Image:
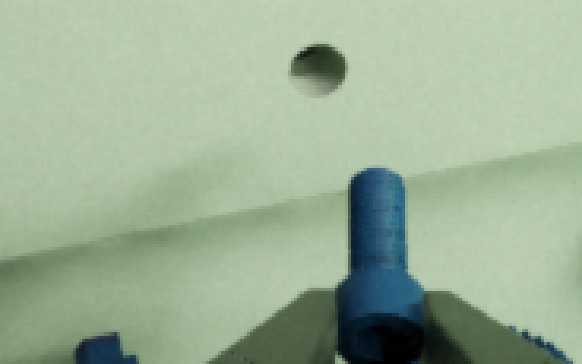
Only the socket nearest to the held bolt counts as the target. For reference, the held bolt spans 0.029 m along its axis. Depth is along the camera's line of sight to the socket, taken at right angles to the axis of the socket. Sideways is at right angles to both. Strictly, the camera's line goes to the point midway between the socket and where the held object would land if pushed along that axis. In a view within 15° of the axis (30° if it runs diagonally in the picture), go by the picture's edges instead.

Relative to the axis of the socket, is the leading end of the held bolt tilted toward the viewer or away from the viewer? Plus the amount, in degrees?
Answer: toward, 9°
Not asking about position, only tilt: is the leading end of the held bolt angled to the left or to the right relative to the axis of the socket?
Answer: right
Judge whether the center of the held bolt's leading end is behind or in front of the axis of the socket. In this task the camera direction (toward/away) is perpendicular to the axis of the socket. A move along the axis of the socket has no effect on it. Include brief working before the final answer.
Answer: Leading end at x=376, y=186, socket at x=317, y=72
Gap along the axis ≈ 23.6 mm
Pushed straight in, it lands at x=336, y=112
Its miss has a component of 44.0 px away from the viewer
Scale that way ≈ 5.53 px/mm
Offset = 44.0 / 5.53 = 8.0 mm
Answer: behind
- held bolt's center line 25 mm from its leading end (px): x=380, y=322
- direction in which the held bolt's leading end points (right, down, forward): [-0.01, -0.72, 0.69]
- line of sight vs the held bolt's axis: 46°
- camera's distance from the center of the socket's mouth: 24.1 cm
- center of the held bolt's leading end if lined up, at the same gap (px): x=357, y=144
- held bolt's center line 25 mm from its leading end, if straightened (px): x=428, y=281
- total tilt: 21°
